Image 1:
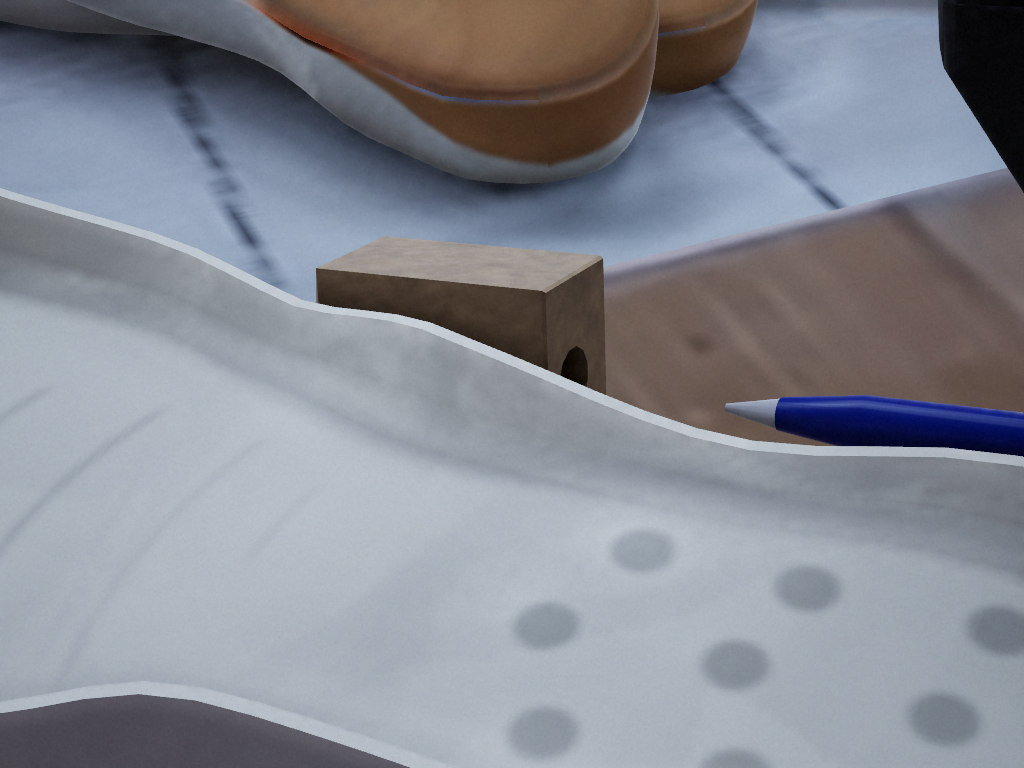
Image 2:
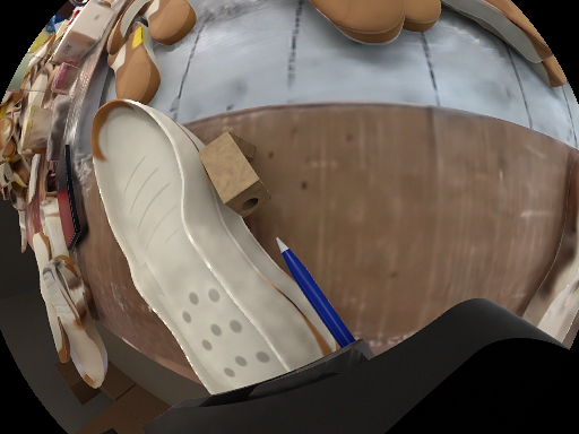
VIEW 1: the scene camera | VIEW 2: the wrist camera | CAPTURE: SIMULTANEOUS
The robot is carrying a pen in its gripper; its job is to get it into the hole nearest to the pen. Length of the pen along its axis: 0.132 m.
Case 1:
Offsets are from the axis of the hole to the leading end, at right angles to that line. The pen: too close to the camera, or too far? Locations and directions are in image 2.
Too far

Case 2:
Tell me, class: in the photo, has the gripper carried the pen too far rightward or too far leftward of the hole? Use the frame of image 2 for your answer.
It has carried it too far rightward.

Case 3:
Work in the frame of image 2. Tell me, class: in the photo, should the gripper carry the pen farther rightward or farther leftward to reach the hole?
It should carry it farther leftward.

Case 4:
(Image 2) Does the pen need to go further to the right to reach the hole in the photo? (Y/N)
N
